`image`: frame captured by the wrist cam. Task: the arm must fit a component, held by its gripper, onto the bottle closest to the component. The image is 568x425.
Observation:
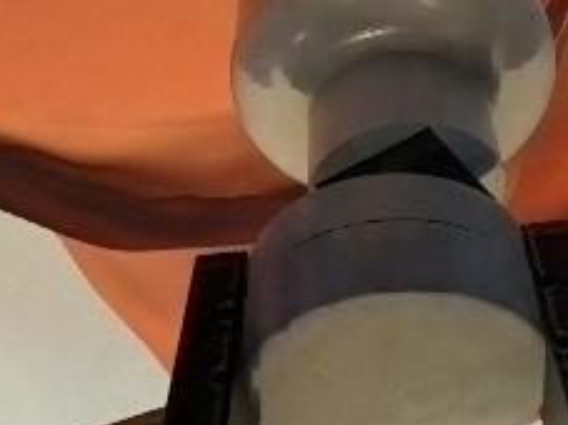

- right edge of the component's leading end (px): (527, 257)
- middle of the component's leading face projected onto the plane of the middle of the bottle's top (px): (379, 163)
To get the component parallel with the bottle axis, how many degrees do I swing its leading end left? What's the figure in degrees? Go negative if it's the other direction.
1
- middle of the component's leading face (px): (389, 271)
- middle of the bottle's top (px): (407, 193)
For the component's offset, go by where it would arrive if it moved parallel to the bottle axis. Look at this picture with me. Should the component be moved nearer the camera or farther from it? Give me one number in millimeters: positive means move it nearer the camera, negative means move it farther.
-7.6 mm
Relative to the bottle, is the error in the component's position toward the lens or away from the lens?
Toward the lens
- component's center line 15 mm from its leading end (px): (396, 363)
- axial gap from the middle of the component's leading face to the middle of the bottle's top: 20.3 mm
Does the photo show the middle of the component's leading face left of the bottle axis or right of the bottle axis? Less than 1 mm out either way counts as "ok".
left
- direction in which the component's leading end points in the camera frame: [-0.07, -0.69, 0.72]
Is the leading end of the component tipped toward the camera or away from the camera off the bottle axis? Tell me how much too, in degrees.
away, 2°
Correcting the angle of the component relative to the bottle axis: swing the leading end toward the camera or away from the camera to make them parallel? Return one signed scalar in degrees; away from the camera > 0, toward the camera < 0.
-2
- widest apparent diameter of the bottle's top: 198 px
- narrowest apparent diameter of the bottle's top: 129 px
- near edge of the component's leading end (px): (377, 174)
